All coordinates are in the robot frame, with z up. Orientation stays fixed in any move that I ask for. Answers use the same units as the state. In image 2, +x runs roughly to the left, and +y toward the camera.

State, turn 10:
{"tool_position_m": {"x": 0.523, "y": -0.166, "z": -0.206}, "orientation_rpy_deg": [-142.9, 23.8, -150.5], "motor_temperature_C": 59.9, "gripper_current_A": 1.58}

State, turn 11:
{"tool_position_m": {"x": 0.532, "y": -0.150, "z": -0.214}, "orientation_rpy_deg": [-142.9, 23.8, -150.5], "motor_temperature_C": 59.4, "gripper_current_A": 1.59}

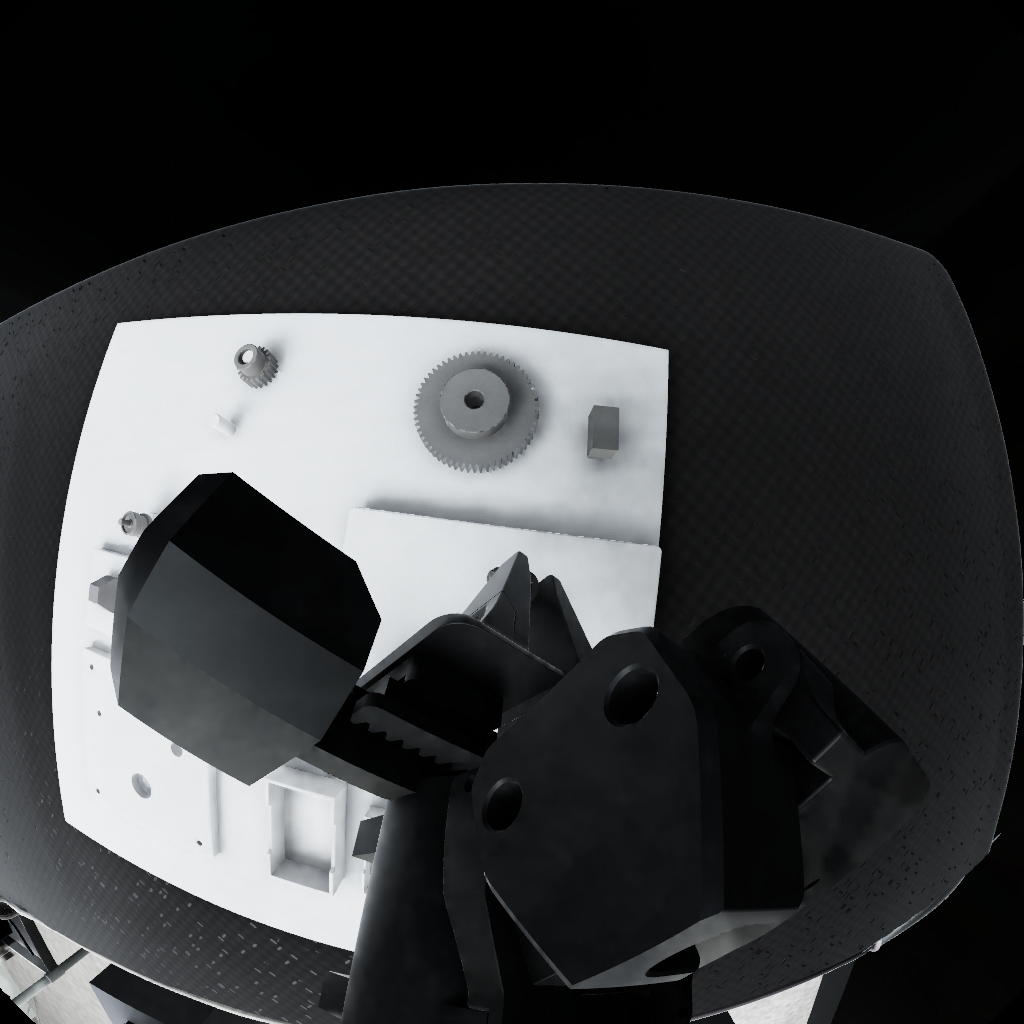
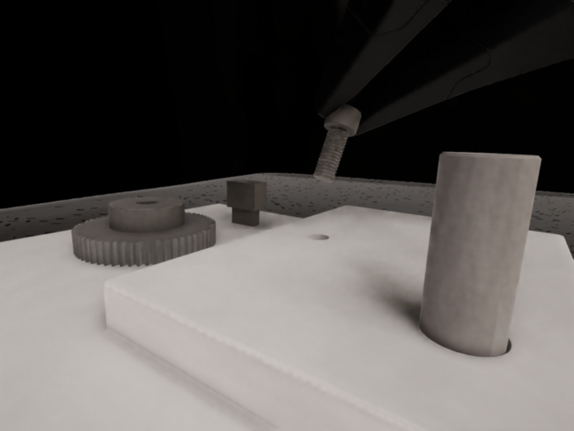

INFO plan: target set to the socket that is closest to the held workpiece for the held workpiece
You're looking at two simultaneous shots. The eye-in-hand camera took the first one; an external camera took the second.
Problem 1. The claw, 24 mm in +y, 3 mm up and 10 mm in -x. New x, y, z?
{"x": 0.522, "y": -0.126, "z": -0.211}
